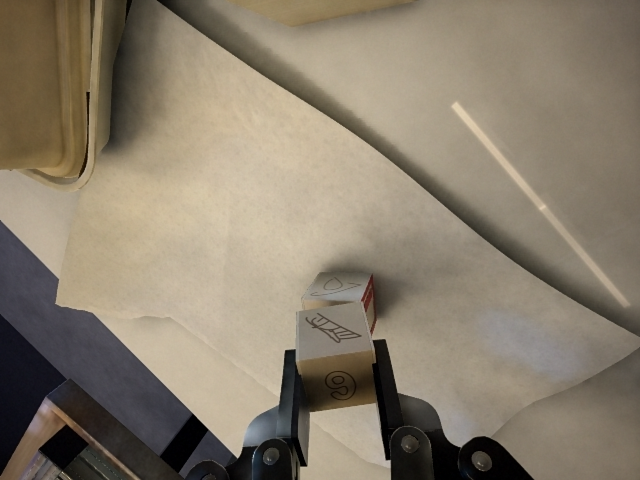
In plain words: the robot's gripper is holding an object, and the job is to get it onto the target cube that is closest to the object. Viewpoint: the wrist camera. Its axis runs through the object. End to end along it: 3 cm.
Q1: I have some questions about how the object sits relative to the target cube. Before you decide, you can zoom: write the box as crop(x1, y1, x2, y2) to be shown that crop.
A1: crop(230, 260, 400, 430)
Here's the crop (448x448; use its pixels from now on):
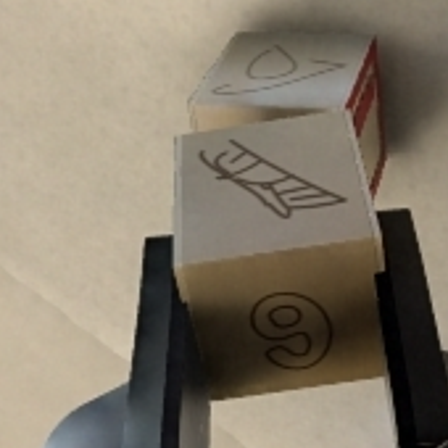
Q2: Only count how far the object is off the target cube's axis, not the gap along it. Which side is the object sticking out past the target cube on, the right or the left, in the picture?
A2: right
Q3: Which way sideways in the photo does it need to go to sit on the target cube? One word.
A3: left
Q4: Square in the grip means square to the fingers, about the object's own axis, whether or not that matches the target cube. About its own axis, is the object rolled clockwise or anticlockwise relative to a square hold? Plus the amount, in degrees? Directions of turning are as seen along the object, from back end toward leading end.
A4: 1 degree anticlockwise
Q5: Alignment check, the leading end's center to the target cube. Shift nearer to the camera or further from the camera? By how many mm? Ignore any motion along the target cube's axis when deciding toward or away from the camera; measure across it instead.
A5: 4 mm further
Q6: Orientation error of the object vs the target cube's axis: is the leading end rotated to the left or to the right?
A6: Left
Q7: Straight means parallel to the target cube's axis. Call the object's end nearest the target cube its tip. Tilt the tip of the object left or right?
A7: Right
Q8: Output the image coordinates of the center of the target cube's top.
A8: (273, 175)
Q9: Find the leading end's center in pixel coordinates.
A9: (273, 187)
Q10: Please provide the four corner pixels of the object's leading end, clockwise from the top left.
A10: (175, 133), (349, 106), (364, 237), (204, 261)
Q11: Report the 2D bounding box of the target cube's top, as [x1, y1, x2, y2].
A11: [186, 101, 359, 250]
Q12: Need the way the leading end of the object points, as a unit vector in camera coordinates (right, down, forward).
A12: [-0.05, -0.45, 0.89]
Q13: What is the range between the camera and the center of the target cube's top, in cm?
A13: 17.8 cm
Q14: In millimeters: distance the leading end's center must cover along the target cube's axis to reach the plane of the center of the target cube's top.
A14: 8 mm
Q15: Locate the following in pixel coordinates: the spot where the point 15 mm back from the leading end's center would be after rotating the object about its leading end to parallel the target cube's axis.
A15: (247, 242)
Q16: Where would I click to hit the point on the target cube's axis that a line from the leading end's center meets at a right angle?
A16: (261, 201)
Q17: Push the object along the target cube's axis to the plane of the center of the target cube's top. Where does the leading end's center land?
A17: (285, 162)
